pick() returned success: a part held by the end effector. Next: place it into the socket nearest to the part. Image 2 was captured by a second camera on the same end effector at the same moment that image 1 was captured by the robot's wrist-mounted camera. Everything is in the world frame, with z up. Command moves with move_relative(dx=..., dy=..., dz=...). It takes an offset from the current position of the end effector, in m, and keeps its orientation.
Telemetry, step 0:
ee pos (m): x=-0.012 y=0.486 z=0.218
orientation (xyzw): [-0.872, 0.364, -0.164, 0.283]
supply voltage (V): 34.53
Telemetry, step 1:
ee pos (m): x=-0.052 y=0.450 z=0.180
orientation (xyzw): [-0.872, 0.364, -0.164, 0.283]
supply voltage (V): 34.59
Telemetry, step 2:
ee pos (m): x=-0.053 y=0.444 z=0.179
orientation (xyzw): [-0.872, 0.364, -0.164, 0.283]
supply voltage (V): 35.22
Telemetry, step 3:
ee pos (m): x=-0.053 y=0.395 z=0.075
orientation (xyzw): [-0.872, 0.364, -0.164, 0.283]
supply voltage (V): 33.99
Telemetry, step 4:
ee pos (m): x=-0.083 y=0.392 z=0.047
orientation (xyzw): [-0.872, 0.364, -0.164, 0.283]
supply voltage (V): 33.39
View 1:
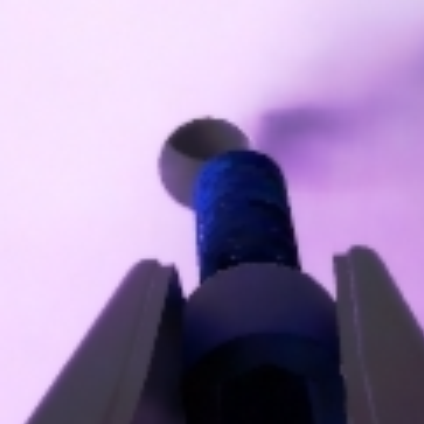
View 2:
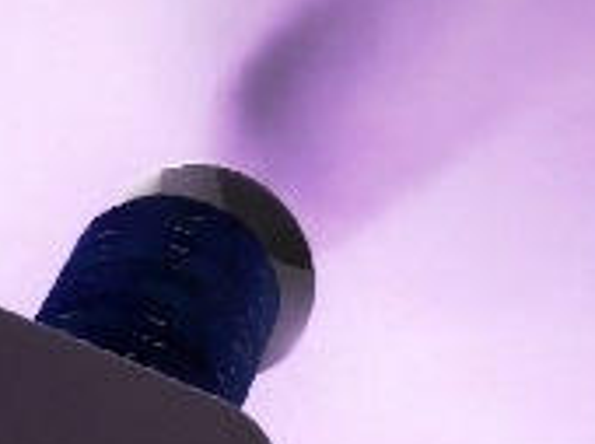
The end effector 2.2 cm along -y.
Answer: move_relative(dx=0.000, dy=-0.022, dz=0.000)
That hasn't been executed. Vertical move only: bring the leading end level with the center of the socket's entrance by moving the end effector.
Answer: move_relative(dx=0.000, dy=0.000, dz=-0.007)
